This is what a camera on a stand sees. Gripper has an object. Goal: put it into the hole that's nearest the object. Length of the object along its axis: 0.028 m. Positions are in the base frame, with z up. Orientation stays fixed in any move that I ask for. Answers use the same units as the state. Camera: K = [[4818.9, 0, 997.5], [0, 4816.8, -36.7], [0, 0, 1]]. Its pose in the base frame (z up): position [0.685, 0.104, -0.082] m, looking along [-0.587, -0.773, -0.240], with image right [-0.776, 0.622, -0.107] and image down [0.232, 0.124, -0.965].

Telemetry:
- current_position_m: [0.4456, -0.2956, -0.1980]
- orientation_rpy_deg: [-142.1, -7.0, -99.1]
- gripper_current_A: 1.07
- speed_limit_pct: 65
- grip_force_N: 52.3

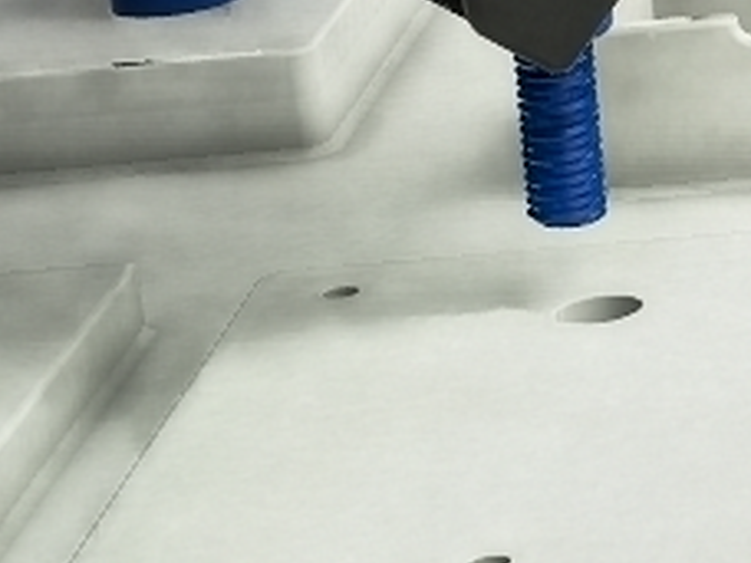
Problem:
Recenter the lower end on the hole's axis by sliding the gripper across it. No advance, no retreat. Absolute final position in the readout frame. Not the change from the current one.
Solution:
[0.4468, -0.2904, -0.1980]

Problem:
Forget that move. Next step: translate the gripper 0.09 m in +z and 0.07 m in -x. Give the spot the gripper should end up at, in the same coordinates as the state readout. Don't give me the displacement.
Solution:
[0.3756, -0.2956, -0.1080]
